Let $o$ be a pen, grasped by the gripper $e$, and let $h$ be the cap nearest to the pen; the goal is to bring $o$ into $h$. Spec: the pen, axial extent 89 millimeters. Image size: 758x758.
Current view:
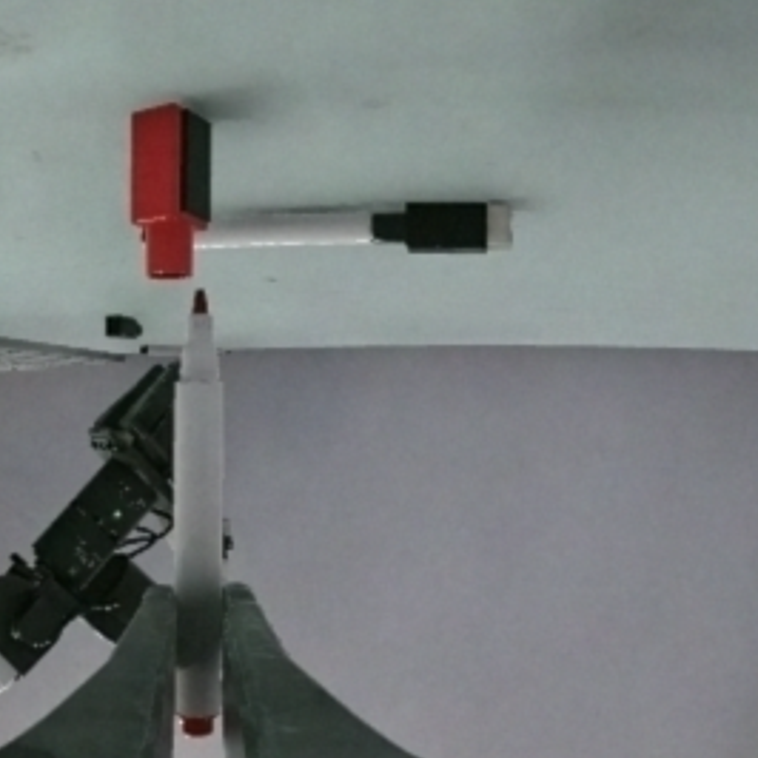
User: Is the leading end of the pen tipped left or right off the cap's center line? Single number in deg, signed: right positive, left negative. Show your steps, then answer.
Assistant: Leading end at [200, 288]
50 mm back along its center line: [198, 547]
If it were straight, that would be at [202, 547]
The difference has a component of 3.5 px left
At about 5.15 px/mm, that's 3.5 / 5.15 = 0.7 mm
Its rear end leans asin(0.7 / 50) = 1° that way, so its leading end points right
Final answer: 1
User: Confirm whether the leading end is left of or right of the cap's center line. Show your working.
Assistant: Leading end at [200, 288], cap at [169, 276]
Gap along the axis ≈ 2.5 mm
Pushed straight in, it lands at [200, 276]
Its miss has a component of 30.8 px right
Scale that way ≈ 5.19 px/mm
Offset = 30.8 / 5.19 = 5.9 mm
Final answer: right
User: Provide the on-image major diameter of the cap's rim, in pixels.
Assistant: 38 px
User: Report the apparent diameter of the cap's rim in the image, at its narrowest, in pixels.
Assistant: 7 px
